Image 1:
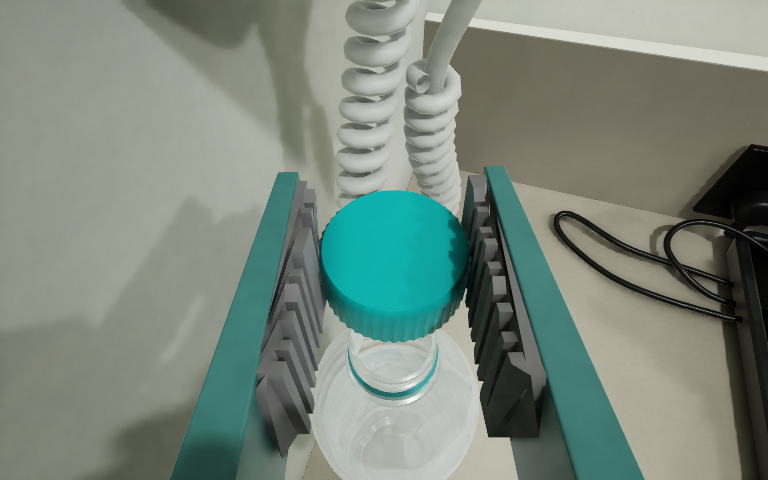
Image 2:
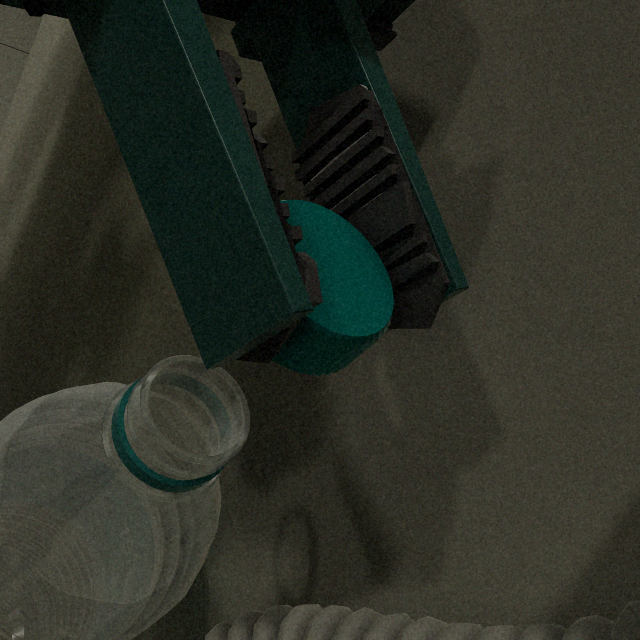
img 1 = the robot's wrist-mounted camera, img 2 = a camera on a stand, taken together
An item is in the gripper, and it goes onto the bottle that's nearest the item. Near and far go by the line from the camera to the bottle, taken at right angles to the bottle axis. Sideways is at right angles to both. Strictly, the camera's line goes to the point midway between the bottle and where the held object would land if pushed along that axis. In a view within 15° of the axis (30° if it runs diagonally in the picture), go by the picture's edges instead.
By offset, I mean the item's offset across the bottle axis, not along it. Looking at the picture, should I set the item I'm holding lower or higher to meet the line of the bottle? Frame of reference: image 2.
lower
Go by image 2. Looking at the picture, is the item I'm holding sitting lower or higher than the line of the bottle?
higher
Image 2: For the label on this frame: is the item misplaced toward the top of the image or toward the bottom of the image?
Top
